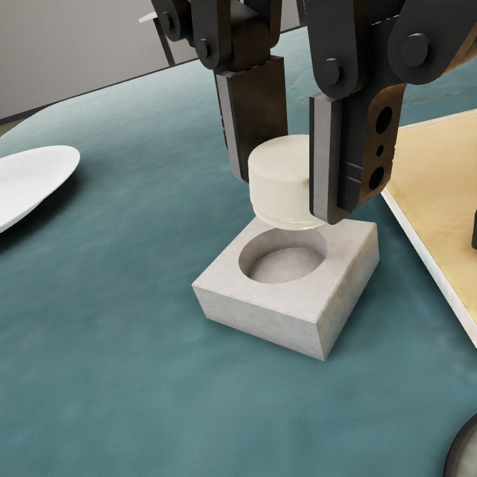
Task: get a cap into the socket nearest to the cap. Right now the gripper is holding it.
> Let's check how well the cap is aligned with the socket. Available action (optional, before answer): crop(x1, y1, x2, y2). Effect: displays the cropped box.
crop(210, 90, 430, 310)
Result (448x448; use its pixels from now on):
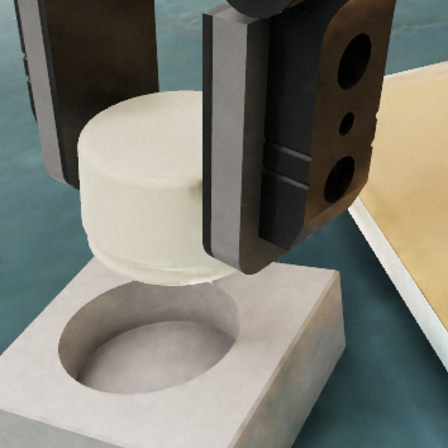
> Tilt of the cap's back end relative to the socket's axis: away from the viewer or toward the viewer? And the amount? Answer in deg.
4° toward
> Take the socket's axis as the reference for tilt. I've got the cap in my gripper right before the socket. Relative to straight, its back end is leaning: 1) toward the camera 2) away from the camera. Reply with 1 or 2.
1
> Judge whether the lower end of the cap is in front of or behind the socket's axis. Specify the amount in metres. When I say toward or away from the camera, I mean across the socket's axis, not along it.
0.0018 m behind
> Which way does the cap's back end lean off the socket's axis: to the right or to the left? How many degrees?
9° right
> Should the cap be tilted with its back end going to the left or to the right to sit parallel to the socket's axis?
Left
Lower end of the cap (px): (176, 231)
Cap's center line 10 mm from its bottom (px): (175, 180)
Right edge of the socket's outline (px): (238, 309)
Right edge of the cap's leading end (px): (265, 220)
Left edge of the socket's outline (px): (58, 350)
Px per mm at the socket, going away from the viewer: 3.4
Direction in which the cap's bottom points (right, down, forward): [0.12, 0.77, 0.63]
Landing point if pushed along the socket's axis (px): (194, 313)
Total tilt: 10°
